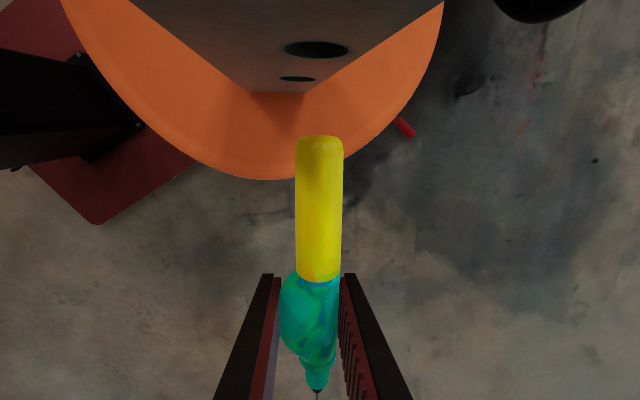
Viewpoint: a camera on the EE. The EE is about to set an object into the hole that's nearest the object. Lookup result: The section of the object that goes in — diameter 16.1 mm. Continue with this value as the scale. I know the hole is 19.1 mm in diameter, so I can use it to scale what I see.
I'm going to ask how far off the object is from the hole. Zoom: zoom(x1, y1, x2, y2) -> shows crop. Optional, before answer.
zoom(200, 10, 530, 340)
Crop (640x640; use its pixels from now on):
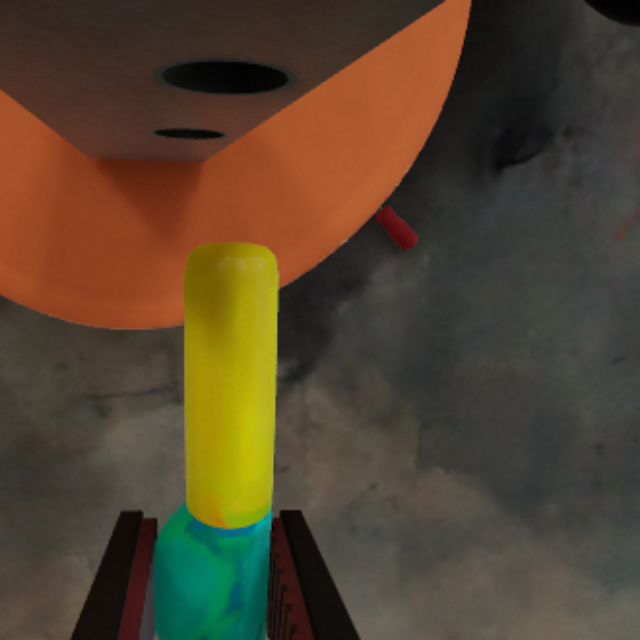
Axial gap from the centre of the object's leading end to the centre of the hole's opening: 23.5 mm
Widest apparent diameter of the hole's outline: 127 px
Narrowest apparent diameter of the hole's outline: 32 px
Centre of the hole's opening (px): (225, 79)
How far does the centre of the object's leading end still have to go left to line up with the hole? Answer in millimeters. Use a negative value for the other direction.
1.5
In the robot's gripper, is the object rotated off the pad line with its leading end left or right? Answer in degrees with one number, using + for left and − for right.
1
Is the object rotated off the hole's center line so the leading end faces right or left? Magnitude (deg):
1° left
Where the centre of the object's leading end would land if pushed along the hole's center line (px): (235, 73)
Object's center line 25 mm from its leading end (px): (230, 386)
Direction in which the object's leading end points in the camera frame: [0.01, -0.95, -0.31]
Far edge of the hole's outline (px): (225, 93)
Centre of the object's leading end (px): (231, 241)
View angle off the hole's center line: 78°
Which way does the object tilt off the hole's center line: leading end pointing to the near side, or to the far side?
Far side
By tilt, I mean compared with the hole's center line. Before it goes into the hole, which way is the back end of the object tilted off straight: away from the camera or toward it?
The back end is tilted 2° toward the camera.
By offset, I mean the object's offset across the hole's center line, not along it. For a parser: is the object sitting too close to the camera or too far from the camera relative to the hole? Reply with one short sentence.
It is too close to the camera.
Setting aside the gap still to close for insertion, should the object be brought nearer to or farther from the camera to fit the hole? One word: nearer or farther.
farther
